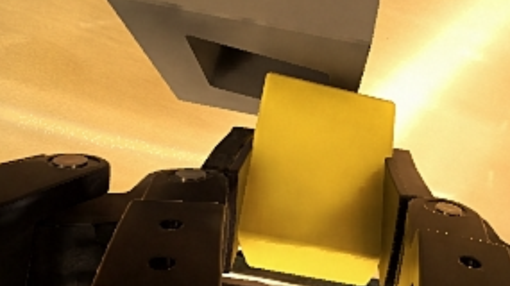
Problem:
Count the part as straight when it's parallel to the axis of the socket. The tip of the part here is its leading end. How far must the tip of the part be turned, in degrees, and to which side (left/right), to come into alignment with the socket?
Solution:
3 degrees, right
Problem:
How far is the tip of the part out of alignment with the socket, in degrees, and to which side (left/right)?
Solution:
3 degrees, left
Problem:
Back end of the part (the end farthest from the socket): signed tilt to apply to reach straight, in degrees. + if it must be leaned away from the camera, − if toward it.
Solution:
10°
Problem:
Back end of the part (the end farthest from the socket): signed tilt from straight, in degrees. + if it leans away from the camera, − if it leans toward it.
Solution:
-10°
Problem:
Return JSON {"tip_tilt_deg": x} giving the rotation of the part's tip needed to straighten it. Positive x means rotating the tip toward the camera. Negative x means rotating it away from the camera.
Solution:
{"tip_tilt_deg": 10}
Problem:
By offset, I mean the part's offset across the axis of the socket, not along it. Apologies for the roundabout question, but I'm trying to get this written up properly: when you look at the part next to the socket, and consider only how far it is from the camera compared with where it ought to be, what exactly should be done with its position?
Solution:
Move it closer to the camera
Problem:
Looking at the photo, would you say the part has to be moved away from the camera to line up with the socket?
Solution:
No
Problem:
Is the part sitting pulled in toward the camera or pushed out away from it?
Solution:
Pushed out away from the camera, 2.9 mm.
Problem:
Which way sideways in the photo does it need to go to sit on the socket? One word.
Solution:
left
